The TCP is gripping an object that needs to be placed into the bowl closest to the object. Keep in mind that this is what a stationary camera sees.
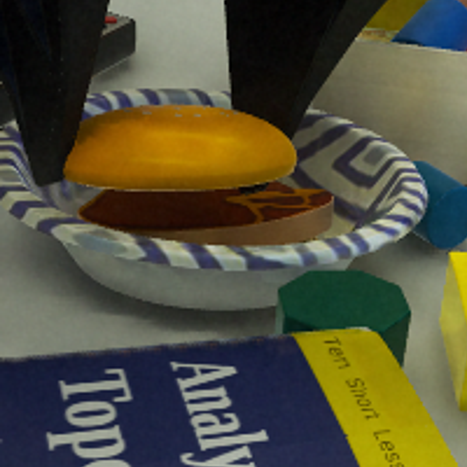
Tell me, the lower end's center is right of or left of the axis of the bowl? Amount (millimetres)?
13 mm left

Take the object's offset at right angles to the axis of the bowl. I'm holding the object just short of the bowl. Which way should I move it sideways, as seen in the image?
Right.

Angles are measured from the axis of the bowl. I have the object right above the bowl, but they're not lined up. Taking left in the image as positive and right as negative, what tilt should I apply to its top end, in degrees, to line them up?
-5°

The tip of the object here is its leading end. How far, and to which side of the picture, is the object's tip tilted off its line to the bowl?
5° to the right

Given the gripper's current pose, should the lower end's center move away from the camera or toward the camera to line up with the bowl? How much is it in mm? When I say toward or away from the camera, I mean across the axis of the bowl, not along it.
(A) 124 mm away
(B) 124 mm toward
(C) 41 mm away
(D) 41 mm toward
C

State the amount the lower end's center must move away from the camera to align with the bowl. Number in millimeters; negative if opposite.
41

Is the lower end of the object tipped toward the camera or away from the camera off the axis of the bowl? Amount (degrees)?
15° toward
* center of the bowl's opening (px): (217, 160)
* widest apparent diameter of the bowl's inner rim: 391 px
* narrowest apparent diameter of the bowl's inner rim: 148 px
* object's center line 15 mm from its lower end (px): (174, 127)
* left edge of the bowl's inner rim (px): (11, 146)
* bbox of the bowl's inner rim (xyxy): [14, 93, 402, 245]
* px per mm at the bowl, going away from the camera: 1.1
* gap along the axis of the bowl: 12 mm
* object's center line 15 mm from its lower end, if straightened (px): (178, 130)
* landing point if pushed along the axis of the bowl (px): (178, 208)
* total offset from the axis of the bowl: 43 mm
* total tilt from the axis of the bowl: 15°
